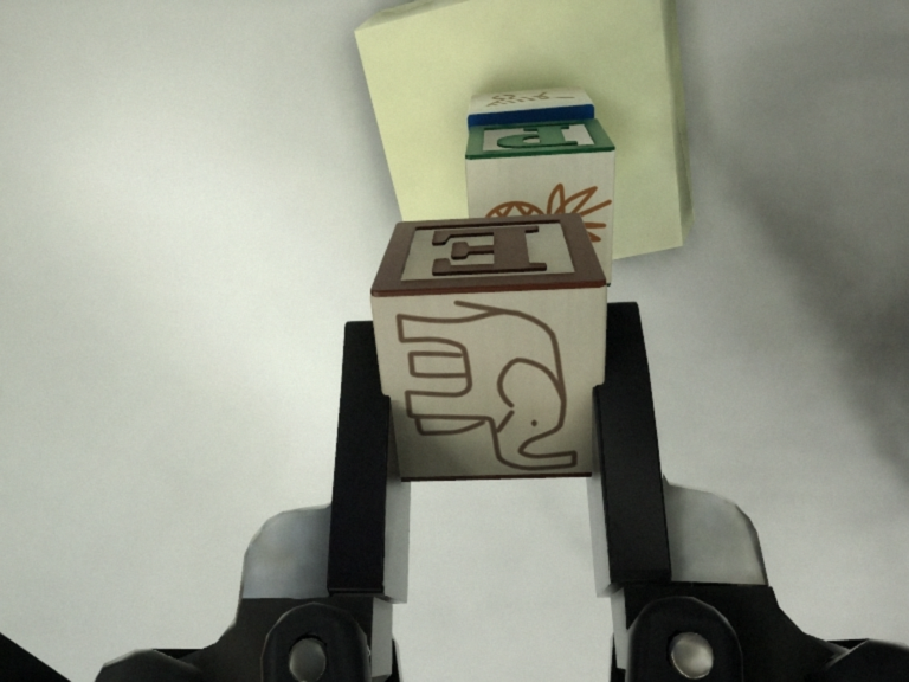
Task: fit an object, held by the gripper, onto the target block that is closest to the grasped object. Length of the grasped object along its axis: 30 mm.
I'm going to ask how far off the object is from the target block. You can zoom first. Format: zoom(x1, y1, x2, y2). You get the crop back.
zoom(220, 30, 690, 500)
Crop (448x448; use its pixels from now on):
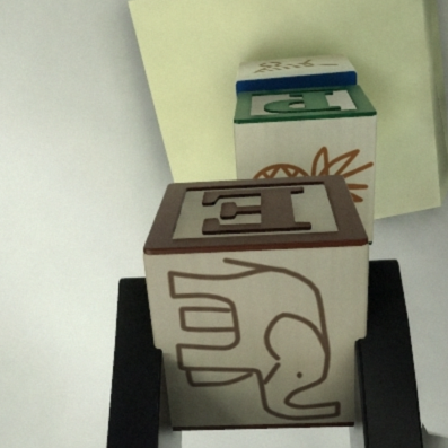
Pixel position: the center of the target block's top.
[305, 185]
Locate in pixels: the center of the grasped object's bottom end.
[258, 259]
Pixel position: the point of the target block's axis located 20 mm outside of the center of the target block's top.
[311, 219]
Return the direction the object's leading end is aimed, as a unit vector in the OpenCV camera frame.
[0.04, -0.45, 0.89]
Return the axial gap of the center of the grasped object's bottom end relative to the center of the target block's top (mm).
31 mm
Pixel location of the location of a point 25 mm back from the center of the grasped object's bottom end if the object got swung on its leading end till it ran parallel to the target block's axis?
[257, 331]
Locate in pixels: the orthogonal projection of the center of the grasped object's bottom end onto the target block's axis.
[315, 241]
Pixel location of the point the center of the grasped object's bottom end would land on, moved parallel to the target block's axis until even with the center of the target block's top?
[259, 200]
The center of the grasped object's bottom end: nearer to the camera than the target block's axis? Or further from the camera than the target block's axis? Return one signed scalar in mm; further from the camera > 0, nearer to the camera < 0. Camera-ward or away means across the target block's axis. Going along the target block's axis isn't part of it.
2
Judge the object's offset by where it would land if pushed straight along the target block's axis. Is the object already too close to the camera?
No
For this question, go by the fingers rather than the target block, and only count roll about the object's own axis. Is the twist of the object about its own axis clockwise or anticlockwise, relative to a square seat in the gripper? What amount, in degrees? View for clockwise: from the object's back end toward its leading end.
clockwise, 1 degree
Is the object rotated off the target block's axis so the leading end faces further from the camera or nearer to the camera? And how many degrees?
further, 1 degree
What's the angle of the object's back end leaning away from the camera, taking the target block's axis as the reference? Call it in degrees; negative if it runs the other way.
-1
